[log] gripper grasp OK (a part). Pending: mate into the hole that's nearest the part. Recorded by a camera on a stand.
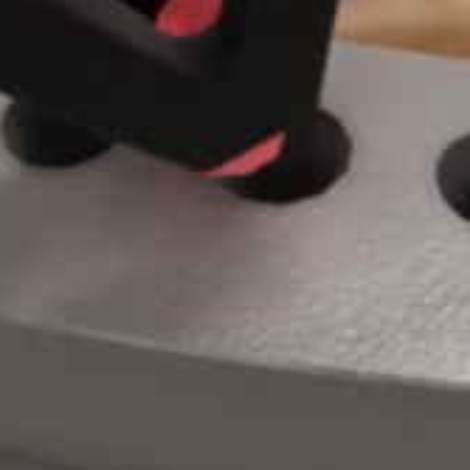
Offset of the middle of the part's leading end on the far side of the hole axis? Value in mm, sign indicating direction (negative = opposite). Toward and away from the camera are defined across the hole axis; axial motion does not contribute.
-0.5
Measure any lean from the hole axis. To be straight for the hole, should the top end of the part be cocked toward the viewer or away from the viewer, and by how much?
Toward the viewer, 4°
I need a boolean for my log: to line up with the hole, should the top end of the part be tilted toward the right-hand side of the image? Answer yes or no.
no
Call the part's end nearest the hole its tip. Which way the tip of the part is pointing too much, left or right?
It points too much to the left.
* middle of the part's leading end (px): (209,128)
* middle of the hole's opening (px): (278,147)
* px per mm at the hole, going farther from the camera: 5.9
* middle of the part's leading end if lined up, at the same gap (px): (277,122)
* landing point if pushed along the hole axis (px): (211,154)
